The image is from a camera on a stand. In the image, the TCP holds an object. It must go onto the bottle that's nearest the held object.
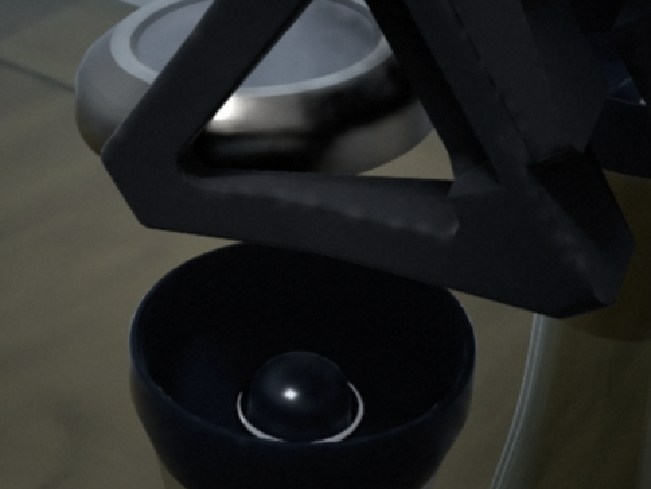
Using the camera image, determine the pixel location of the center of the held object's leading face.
(259, 101)
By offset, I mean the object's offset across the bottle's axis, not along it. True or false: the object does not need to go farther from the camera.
True
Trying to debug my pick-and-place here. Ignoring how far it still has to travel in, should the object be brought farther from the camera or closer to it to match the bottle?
Closer
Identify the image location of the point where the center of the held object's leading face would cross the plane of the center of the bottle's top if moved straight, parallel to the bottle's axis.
(256, 247)
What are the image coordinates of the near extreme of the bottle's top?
(302, 449)
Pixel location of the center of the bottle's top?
(302, 330)
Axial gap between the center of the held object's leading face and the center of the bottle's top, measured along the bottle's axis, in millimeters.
30 mm
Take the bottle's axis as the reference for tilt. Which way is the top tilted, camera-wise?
Away from the camera.
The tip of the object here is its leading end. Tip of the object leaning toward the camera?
Yes
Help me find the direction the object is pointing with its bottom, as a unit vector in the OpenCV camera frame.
[0.05, 0.87, 0.49]
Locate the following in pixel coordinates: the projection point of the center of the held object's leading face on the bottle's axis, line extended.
(309, 177)
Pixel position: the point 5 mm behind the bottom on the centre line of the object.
(258, 75)
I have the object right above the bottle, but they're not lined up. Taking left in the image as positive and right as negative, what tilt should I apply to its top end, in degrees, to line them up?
-4°
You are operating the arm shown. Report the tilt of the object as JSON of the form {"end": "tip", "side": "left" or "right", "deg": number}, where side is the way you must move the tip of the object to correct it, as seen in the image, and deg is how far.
{"end": "tip", "side": "left", "deg": 4}
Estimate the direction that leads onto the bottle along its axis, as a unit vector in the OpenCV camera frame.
[-0.02, 0.85, 0.52]
